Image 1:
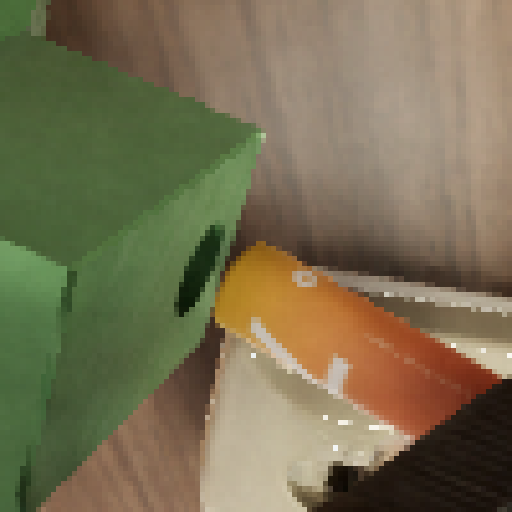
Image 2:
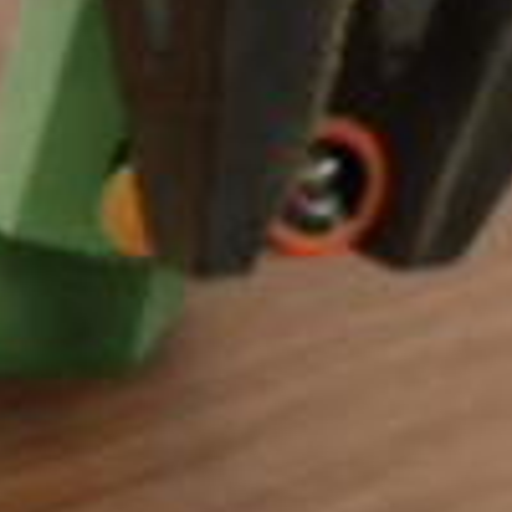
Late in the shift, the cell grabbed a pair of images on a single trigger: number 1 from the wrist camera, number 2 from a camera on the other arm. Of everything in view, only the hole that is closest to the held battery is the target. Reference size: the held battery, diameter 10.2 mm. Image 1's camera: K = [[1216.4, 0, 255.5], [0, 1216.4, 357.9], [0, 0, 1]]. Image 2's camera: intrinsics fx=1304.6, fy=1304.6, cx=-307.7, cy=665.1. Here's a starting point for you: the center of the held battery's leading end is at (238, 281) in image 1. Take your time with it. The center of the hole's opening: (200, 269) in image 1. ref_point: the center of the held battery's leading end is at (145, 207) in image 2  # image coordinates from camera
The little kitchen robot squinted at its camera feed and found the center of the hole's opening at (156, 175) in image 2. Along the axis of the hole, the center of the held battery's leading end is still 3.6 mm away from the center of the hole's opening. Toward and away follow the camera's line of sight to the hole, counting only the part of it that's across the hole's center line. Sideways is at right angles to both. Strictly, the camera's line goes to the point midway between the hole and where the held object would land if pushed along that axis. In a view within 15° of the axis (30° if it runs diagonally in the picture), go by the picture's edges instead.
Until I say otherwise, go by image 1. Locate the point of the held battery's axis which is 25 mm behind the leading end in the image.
(439, 398)

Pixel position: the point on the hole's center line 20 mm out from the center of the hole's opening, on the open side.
(374, 346)

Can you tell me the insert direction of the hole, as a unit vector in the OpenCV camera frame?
[-0.90, -0.41, 0.17]

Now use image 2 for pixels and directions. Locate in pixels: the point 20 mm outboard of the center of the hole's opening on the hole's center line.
(219, 199)

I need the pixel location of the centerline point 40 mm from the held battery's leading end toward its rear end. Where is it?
(305, 189)

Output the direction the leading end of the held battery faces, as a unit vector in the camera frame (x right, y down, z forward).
[0.01, -0.30, 0.95]

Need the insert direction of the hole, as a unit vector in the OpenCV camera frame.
[0.01, -0.45, 0.89]

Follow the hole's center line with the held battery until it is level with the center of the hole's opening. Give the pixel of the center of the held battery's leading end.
(136, 202)

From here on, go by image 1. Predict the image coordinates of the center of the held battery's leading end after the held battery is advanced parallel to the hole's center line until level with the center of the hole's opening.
(208, 268)

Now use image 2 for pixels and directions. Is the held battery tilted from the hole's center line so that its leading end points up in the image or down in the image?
Down

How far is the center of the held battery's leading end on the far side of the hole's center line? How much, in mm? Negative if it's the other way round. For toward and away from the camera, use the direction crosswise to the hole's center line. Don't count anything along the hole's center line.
-0.6

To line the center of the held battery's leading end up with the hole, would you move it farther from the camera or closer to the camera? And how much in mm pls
Farther, 0.6 mm

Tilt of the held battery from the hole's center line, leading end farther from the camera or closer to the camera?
Farther

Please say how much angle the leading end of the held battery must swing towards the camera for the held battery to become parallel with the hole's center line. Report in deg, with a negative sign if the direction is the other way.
4

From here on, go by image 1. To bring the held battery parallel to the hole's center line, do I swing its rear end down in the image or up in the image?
Up

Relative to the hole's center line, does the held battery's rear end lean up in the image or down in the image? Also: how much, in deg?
Down, 6°
